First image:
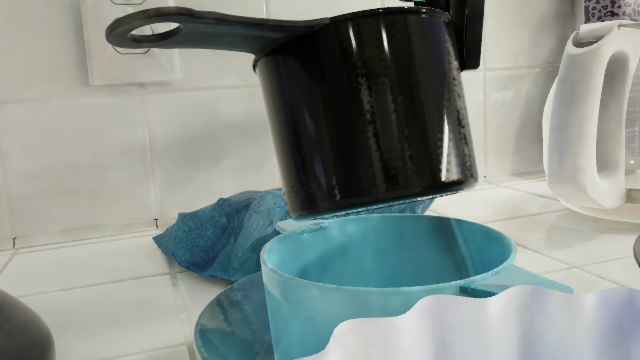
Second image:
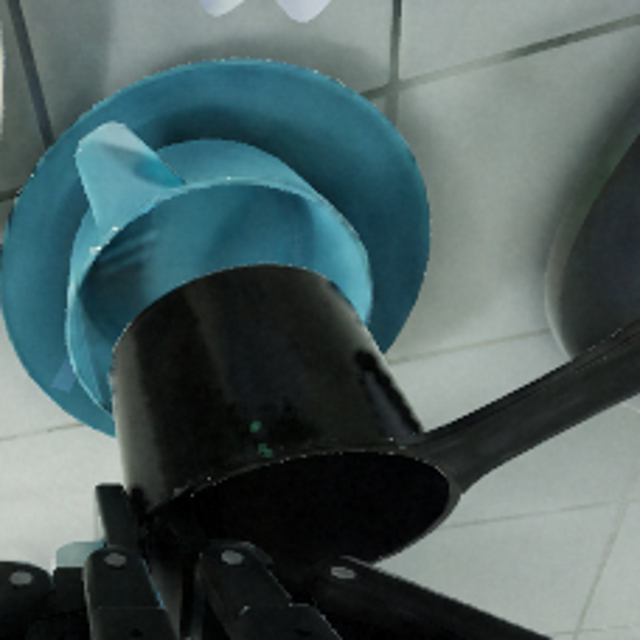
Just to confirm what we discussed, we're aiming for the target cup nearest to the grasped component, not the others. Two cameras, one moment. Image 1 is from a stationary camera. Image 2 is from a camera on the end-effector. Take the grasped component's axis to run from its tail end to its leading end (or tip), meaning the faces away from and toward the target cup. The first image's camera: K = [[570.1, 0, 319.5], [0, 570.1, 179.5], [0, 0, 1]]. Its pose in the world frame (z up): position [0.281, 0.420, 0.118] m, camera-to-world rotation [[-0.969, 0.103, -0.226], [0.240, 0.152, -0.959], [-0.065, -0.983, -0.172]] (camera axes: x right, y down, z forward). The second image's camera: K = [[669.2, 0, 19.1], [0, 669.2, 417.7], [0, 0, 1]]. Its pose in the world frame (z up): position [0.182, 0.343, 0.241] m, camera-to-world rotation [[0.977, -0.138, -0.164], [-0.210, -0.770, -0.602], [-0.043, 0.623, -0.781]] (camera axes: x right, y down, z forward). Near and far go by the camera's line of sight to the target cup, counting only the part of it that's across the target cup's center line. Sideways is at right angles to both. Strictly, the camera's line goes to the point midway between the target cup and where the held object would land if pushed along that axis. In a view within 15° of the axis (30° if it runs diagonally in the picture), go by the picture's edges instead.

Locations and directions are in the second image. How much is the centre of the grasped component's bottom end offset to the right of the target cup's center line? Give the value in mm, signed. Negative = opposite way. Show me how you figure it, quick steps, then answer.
Leading end at (224, 350), target cup at (215, 328)
Gap along the axis ≈ 14.8 mm
Pushed straight in, it lands at (215, 324)
Its miss has a component of 1.4 px to the right
Scale that way ≈ 3.34 px/mm
Offset = 1.4 / 3.34 = 0.4 mm
Answer: 0.4
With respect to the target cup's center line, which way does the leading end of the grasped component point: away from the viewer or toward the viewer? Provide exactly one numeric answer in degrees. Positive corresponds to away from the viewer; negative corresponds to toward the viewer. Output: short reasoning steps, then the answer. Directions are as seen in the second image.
Leading end at (224, 350)
50 mm back along its center line: (274, 497)
If it were straight, that would be at (266, 464)
The difference has a component of 39.9 px away from the viewer
At about 2.87 px/mm, that's 39.9 / 2.87 = 13.9 mm
Its tail end leans asin(13.9 / 50) = 16° that way, so its leading end points toward the viewer
Answer: -16
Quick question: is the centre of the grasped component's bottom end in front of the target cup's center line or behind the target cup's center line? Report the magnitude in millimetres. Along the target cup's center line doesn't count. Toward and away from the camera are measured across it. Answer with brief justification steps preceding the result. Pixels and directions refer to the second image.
The second image: leading end at (224, 350), target cup at (215, 328)
The first image: leading end at (383, 206), target cup at (384, 244)
Let g be the gap along the axis, d the offset away from the second image's camera, and s the offset to the right in the second image
s ≈ 0.4 mm
In the second image it looks 7.1 mm out along the axis: 0.55 g + 0.84 d = 7.1
In the first image it looks 13.8 mm out along the axis: 0.96 g + 0.24 d - 0.16 s = 13.8
Solving: g = 14.7 mm, d = -1.2 mm
Answer: in front, 1.2 mm
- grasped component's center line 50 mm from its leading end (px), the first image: (358, 75)
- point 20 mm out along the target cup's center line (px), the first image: (382, 192)
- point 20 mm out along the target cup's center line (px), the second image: (228, 363)
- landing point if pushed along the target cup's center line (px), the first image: (385, 245)
